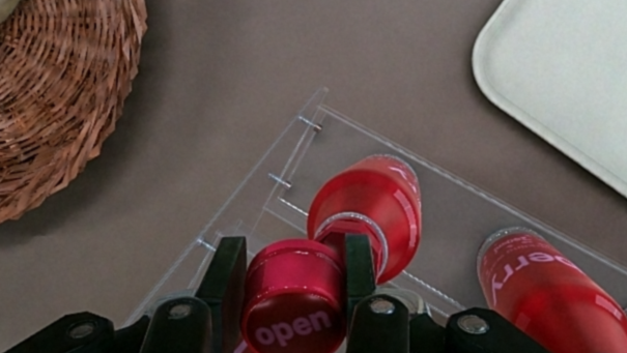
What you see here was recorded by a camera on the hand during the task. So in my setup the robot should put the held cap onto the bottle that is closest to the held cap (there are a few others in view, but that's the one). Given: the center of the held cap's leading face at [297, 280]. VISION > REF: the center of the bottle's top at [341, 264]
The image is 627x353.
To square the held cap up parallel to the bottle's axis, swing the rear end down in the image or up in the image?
Up
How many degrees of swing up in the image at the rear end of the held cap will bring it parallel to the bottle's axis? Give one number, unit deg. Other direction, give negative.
27
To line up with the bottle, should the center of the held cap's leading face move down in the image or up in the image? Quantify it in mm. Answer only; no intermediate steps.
Up, 0.9 mm
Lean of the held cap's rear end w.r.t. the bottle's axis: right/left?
Right
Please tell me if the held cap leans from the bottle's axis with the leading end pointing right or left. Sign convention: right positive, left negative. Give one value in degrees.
-9
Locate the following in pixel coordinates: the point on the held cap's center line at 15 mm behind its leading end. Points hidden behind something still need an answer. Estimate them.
[294, 322]
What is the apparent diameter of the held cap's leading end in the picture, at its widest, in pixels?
103 px
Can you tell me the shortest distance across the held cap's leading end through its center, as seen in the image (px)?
81 px
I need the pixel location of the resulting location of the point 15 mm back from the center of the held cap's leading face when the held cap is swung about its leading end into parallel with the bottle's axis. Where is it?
[284, 297]
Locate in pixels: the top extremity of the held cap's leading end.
[296, 238]
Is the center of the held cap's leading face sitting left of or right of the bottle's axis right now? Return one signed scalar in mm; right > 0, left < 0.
-10.3
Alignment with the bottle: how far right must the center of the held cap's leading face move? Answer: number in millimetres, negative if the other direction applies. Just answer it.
10.3
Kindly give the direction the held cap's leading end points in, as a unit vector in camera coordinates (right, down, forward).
[-0.02, -0.37, 0.93]
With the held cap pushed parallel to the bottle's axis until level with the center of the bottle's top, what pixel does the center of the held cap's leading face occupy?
[308, 266]
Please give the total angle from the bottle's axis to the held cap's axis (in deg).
29°
